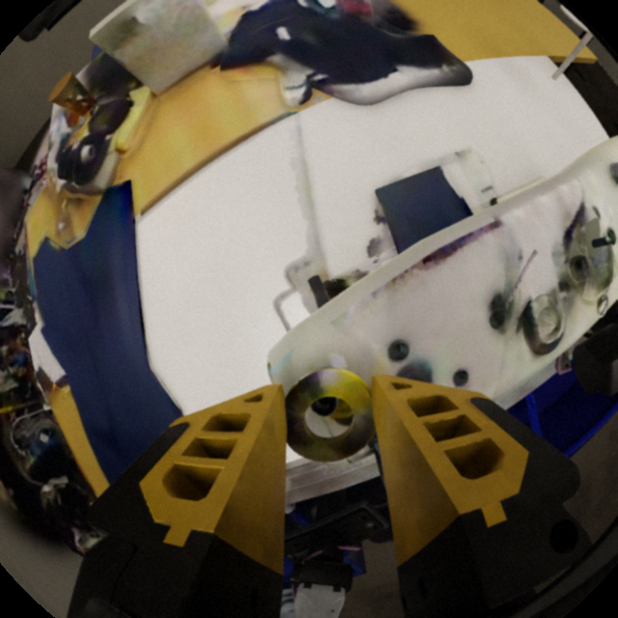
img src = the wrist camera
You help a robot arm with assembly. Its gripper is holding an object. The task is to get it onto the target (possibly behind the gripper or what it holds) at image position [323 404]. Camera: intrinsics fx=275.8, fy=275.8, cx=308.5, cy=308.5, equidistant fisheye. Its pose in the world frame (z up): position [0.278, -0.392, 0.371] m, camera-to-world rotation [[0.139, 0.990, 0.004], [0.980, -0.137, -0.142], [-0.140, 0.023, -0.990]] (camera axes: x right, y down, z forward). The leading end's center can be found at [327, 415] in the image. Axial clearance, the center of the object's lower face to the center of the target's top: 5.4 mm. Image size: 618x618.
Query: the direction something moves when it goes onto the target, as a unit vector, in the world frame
[0.00, 0.00, -1.00]

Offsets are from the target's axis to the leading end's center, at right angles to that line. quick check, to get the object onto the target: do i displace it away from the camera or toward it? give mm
toward the camera, 1.9 mm

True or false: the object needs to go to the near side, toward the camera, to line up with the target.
True

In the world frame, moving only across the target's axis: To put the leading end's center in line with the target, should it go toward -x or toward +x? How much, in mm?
-x, 2.7 mm

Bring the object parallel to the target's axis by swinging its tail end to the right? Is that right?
No

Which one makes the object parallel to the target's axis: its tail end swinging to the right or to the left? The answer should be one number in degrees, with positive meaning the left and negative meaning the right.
4

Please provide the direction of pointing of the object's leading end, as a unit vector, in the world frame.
[0.04, -0.09, -0.99]

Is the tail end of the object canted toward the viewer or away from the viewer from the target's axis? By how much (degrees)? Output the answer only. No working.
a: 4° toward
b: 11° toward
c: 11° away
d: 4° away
a

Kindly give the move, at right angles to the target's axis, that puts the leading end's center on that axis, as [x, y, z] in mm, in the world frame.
[-2.7, -2.0, 0.0]

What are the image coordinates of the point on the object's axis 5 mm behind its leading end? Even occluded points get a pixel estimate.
[328, 420]

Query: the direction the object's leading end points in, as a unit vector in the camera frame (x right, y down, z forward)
[0.05, 0.03, 1.00]

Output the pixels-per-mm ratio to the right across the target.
2.6

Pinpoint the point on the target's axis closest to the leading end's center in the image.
[321, 409]

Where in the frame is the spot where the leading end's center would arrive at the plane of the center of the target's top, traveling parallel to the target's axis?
[329, 409]

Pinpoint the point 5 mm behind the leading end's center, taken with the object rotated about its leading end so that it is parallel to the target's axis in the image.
[326, 420]
